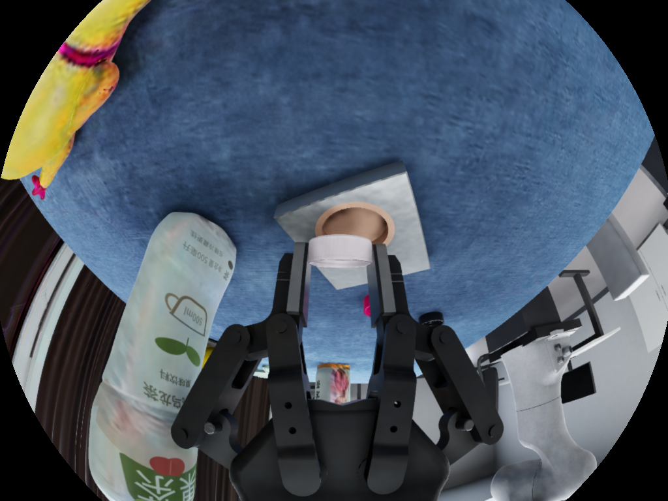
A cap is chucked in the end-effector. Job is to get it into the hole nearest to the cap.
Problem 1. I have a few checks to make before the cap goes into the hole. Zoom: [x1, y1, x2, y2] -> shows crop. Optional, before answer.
[240, 140, 400, 300]
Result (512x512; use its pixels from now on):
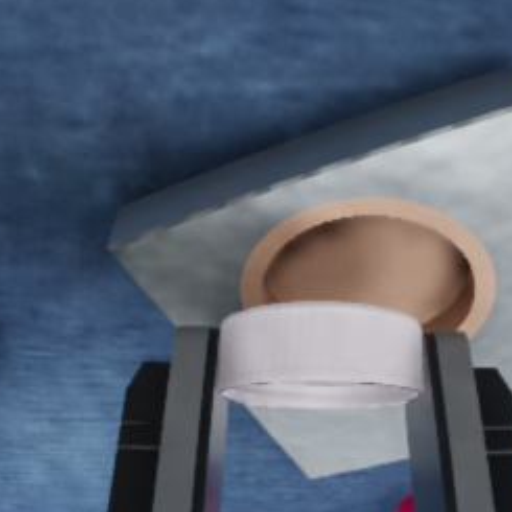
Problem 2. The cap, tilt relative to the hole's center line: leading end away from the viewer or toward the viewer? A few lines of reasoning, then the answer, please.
If it were straight, the cap would be seen about 48° from end-on
It's seen about 77° from end-on
Its rear end leans 77 - 48 = 29° away from the viewer, so its leading end points toward the viewer
Answer: toward
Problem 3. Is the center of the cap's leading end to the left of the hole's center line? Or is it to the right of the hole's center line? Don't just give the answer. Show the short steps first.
Leading end at (320, 324), hole at (368, 297)
Gap along the axis ≈ 9.0 mm
Pushed straight in, it lands at (321, 284)
Its miss has a component of 47.0 px to the left
Scale that way ≈ 5.97 px/mm
Offset = 47.0 / 5.97 = 7.9 mm
Answer: left
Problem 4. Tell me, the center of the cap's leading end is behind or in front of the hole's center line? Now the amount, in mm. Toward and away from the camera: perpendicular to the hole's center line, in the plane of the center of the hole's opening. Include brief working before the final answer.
Leading end at (320, 324), hole at (368, 297)
Gap along the axis ≈ 9.0 mm
Pushed straight in, it lands at (321, 284)
Its miss has a component of 13.6 px toward the viewer
Scale that way ≈ 4.16 px/mm
Offset = 13.6 / 4.16 = 3.3 mm
Answer: 3.3 mm in front
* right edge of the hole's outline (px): (474, 297)
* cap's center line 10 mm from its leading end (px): (320, 387)
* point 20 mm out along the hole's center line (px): (371, 392)
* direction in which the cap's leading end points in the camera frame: [0.01, -0.98, 0.19]
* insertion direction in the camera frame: [0.03, -0.77, 0.63]
